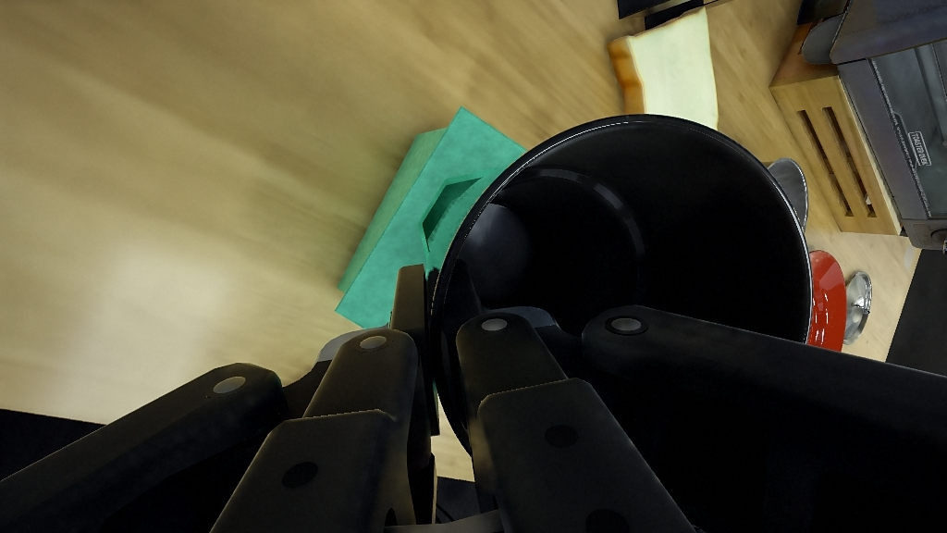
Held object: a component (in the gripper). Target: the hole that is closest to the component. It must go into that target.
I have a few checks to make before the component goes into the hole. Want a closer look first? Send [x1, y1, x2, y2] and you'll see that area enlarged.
[340, 110, 630, 400]
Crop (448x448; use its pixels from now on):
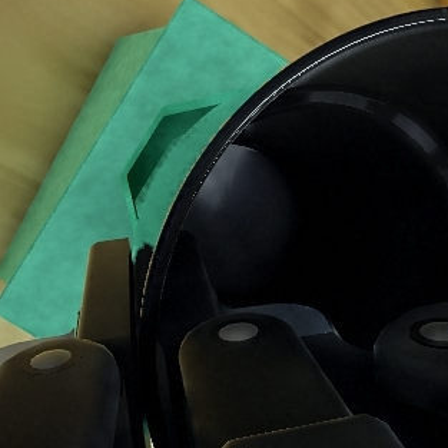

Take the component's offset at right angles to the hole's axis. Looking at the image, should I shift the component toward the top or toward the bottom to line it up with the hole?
Shift it toward the top of the image.

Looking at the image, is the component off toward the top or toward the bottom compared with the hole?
It's off toward the bottom of the image.

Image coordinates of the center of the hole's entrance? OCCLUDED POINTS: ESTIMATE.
[224, 193]

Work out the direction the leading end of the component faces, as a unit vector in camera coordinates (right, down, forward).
[-0.19, -0.15, 0.97]

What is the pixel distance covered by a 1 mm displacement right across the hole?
3.2

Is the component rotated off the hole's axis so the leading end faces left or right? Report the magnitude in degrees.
left, 8°

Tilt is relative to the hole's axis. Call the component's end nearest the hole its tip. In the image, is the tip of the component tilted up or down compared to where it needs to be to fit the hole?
up

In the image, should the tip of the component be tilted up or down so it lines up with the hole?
down

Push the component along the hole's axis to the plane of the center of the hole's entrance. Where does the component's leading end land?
[223, 214]

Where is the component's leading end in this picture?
[224, 215]

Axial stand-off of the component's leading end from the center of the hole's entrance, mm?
Hard to tell when looking along the axis: about 0 to 22 mm. A side view would settle it.

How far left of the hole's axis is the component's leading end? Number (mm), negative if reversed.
+0.3

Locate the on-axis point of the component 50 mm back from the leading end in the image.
[271, 240]
